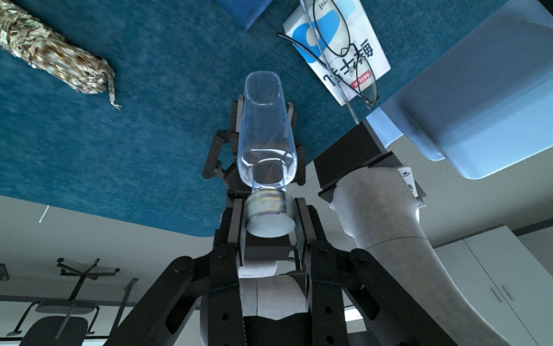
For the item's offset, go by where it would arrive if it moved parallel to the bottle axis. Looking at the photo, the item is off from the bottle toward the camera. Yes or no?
Yes
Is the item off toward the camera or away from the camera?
toward the camera
